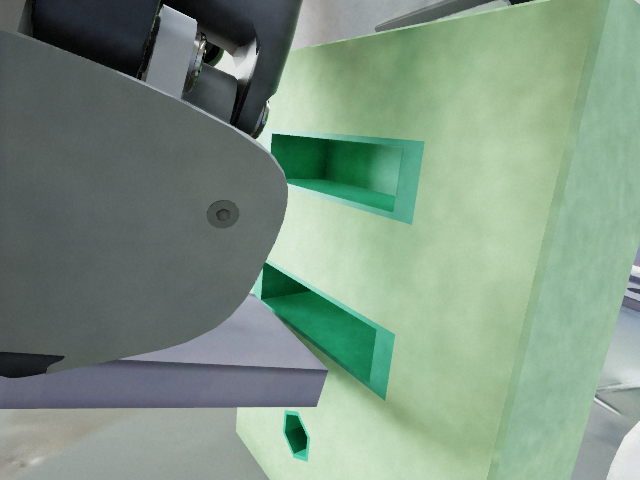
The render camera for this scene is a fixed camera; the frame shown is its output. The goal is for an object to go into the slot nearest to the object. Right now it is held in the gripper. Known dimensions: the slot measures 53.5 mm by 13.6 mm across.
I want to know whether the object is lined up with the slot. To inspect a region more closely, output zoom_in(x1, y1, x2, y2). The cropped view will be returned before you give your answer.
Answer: zoom_in(140, 150, 440, 450)
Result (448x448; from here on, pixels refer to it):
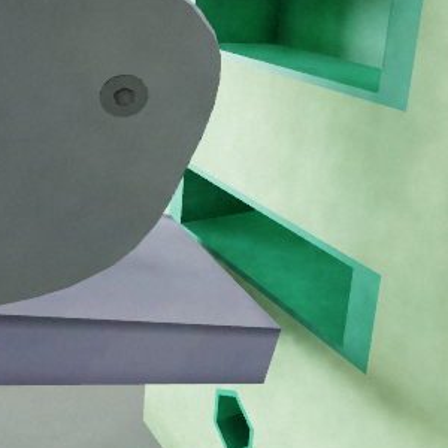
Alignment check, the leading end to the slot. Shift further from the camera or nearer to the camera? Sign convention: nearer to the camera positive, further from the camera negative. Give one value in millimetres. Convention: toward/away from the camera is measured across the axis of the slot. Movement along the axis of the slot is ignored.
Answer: +4.3
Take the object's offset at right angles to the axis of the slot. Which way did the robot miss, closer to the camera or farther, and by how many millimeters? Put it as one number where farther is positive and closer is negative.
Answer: +4.3 mm
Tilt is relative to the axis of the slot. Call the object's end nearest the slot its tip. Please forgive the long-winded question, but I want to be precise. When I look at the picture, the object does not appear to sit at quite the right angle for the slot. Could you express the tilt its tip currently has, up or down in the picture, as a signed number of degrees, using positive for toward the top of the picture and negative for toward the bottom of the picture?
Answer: -16°
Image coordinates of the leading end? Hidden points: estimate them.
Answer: (208,284)
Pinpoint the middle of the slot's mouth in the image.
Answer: (250,241)
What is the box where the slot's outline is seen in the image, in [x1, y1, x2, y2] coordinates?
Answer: [180, 165, 353, 347]
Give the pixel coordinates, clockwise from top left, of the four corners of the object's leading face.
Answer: (170,214), (281,328), (263,383), (158,254)
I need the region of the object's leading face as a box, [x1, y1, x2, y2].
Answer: [158, 214, 281, 383]
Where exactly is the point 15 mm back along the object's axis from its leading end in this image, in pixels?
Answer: (131,278)
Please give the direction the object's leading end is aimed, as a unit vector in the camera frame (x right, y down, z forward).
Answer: [0.83, 0.20, 0.53]
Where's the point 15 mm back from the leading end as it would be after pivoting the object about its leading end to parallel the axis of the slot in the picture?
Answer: (131,302)
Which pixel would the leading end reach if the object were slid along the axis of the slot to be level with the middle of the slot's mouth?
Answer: (244,275)
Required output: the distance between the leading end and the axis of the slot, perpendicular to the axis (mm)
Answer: 7.4 mm
